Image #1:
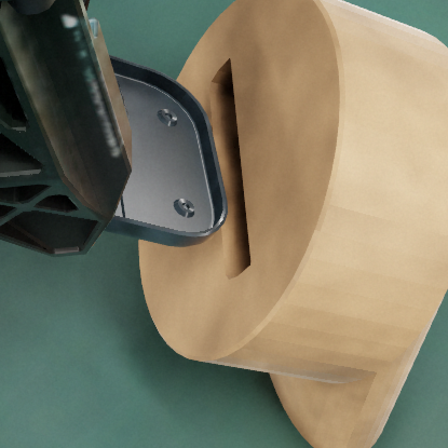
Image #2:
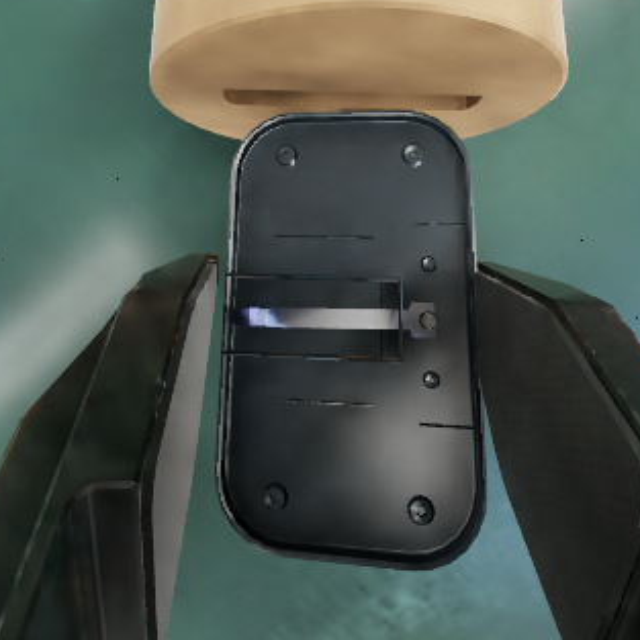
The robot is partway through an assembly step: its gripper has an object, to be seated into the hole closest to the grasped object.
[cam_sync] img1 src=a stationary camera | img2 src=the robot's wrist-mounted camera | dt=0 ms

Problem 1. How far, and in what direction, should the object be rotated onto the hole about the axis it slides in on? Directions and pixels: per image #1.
10 degrees clockwise
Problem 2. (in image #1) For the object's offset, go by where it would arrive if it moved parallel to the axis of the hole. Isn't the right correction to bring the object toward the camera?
Yes
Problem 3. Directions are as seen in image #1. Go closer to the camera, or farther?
Closer.
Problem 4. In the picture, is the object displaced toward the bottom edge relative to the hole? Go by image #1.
Yes
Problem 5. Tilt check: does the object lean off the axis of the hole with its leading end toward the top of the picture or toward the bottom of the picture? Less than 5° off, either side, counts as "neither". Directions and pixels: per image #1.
neither
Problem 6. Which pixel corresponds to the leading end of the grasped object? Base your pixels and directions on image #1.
x=213, y=168
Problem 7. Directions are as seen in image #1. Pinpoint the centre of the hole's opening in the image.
x=228, y=167
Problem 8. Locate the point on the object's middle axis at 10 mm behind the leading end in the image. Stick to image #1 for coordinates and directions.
x=163, y=155
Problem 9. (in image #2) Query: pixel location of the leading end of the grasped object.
x=348, y=114
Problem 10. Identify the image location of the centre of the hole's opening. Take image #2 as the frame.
x=350, y=100
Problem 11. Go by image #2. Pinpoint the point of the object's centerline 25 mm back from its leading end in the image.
x=347, y=257
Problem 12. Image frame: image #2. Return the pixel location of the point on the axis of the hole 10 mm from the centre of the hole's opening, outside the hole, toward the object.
x=350, y=155
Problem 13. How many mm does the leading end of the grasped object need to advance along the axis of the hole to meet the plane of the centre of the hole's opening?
2.1 mm
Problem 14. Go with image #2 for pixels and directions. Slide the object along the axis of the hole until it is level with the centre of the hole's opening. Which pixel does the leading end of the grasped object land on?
x=348, y=103
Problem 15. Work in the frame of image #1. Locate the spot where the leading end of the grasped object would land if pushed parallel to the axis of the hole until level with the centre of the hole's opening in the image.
x=223, y=171
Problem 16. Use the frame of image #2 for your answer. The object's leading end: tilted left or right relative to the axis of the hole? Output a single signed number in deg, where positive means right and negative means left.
1
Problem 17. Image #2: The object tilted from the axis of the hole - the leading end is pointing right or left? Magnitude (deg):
1° right
